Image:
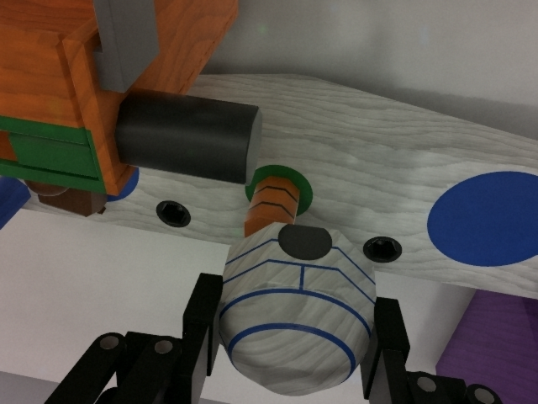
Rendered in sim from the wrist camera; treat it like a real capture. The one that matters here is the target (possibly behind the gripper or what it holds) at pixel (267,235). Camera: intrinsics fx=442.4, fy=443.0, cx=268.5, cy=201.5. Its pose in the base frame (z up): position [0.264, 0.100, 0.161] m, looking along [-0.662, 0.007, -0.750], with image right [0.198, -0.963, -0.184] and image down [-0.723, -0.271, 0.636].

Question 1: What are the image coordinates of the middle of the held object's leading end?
(298, 274)
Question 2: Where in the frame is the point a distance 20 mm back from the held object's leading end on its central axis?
(292, 339)
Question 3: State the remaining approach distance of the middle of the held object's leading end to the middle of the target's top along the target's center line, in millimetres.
17 mm
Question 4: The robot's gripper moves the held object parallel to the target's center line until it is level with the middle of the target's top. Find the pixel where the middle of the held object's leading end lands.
(305, 231)
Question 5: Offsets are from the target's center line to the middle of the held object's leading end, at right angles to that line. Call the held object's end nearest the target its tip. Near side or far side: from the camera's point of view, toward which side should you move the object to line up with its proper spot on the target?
Far side
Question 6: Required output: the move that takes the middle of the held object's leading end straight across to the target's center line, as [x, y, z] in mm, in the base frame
[-6.2, 11.0, 0.0]
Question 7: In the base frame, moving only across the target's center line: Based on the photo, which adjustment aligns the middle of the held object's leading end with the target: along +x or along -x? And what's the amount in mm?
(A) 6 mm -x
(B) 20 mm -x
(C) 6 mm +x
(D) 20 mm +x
A
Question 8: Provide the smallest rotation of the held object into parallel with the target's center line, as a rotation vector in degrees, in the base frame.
[-4, 0, 0]
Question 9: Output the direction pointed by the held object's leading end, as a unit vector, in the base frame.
[0.00, 0.07, -1.00]
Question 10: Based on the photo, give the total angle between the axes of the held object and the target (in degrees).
4
